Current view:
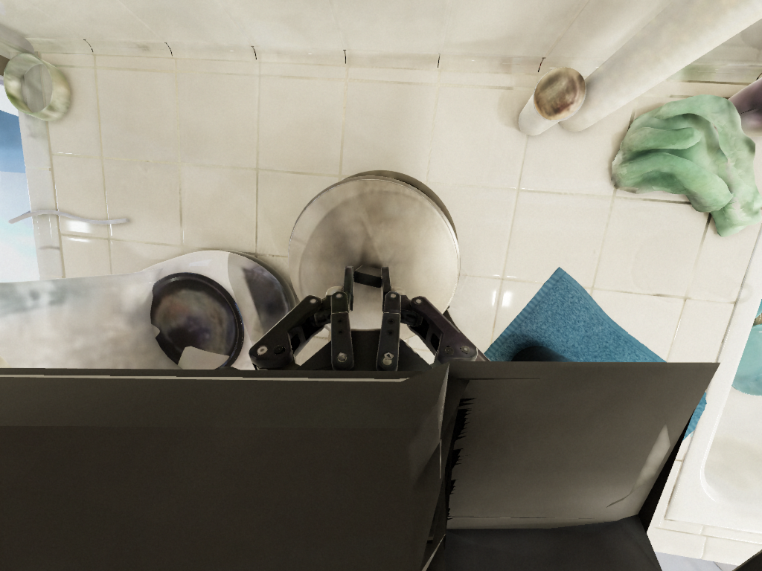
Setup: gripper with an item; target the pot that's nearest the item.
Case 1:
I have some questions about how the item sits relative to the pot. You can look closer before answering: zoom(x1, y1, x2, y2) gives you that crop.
zoom(200, 50, 550, 400)
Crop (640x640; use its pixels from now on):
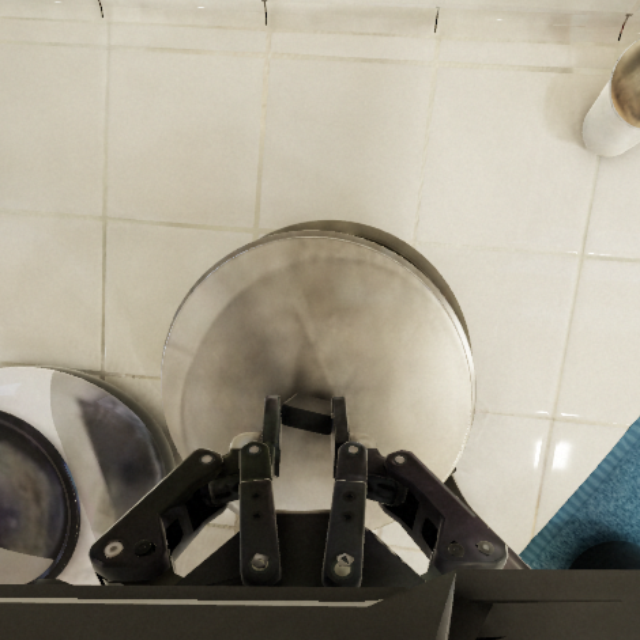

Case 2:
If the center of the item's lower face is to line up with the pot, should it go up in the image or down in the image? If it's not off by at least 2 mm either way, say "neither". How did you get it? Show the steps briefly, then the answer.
Leading end at [315, 400], pot at [325, 374]
Gap along the axis ≈ 17.7 mm
Pushed straight on, it lands at [318, 398]
Its miss has a component of 24.3 px down in the image
Scale that way ≈ 1.68 px/mm
Offset = 24.3 / 1.68 = 14.5 mm
So: up

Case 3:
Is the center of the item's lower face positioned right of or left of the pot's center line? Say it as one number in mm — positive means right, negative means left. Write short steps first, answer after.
Leading end at [315, 400], pot at [325, 374]
Gap along the axis ≈ 17.7 mm
Pushed straight on, it lands at [318, 398]
Its miss has a component of 6.4 px left
Scale that way ≈ 1.66 px/mm
Offset = 6.4 / 1.66 = 3.9 mm
So: -3.9

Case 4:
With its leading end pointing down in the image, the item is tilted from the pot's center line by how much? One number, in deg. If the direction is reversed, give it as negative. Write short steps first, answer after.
Leading end at [315, 400]
30 mm back along its center line: [308, 416]
If it were straight, that would be at [308, 405]
The difference has a component of 10.4 px down in the image
At about 2.01 px/mm, that's 10.4 / 2.01 = 5.2 mm
Its rear end leans asin(5.2 / 30) = 10° that way, so its leading end points up in the image
So: -10

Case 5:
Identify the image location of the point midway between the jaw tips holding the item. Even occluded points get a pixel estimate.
[305, 411]

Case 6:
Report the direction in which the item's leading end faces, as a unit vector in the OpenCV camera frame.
[0.07, -0.32, 0.95]

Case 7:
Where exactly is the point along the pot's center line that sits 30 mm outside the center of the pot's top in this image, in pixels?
[319, 375]
